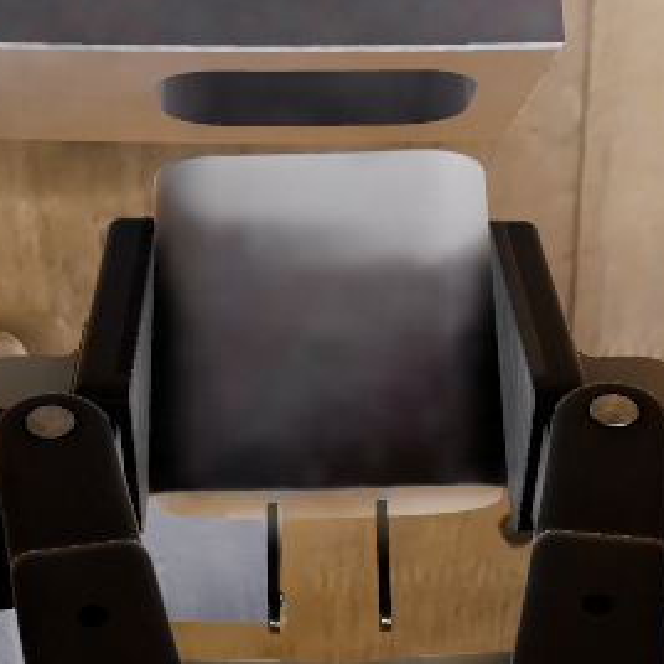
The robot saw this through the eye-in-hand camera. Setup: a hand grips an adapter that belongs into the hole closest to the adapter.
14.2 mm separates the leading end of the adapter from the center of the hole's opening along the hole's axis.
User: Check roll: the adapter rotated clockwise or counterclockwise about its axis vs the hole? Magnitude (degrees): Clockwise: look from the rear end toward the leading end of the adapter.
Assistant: counterclockwise, 3°
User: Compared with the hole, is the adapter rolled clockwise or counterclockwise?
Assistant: counterclockwise
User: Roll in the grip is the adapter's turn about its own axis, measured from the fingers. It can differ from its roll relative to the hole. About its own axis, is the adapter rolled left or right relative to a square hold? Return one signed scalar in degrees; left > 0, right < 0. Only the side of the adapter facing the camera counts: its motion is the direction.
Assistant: 4
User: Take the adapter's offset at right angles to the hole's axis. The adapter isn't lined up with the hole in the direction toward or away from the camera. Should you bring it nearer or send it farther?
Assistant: Farther
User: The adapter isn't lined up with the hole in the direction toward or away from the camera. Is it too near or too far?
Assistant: Too near
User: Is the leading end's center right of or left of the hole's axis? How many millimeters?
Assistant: right, 0.4 mm
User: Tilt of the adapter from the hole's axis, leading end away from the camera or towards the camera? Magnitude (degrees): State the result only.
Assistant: away, 10°
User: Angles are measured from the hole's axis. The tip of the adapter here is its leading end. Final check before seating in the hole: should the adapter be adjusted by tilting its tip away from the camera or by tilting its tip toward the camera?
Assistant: It should be adjusted by tilting its tip 10° toward the camera.
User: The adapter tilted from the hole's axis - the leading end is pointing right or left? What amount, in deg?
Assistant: 0°
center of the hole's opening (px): [315, 100]
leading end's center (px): [320, 190]
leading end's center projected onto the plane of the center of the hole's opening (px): [318, 88]
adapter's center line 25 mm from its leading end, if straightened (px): [323, 378]
